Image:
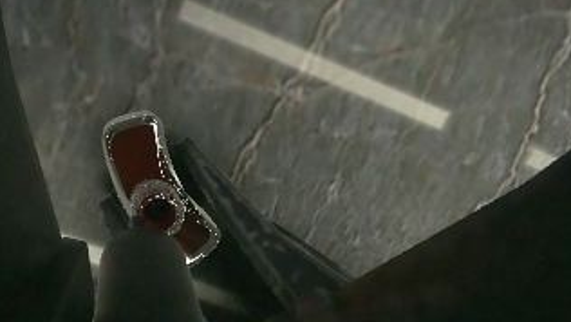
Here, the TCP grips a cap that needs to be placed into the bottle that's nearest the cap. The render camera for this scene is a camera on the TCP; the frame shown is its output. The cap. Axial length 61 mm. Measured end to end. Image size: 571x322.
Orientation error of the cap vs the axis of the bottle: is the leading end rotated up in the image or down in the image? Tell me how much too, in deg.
Up, 3.5 deg

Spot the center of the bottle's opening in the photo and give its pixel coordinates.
[158, 215]

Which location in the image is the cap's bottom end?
[138, 220]

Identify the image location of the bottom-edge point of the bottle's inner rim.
[158, 231]

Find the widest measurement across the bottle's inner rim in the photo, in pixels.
33 px

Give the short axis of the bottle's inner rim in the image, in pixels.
32 px

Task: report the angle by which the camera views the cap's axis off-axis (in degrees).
18.5 deg

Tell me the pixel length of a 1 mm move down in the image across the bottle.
4.4

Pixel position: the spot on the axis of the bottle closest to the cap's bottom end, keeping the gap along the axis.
[159, 218]

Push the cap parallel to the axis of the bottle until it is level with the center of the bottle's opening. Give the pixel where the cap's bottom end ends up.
[137, 217]

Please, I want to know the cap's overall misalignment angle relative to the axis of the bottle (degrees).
3.5 deg
